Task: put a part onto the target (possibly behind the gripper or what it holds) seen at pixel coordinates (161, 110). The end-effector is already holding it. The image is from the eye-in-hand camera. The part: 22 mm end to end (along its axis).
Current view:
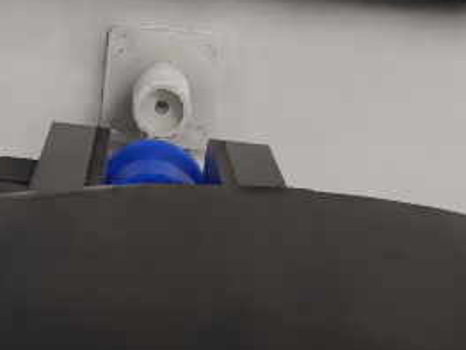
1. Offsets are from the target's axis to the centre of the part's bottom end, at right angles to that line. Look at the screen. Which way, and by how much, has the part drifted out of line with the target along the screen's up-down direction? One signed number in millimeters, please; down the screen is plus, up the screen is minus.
+2.8 mm
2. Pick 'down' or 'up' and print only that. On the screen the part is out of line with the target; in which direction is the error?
down
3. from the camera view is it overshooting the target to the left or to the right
to the left
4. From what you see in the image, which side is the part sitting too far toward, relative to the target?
The left
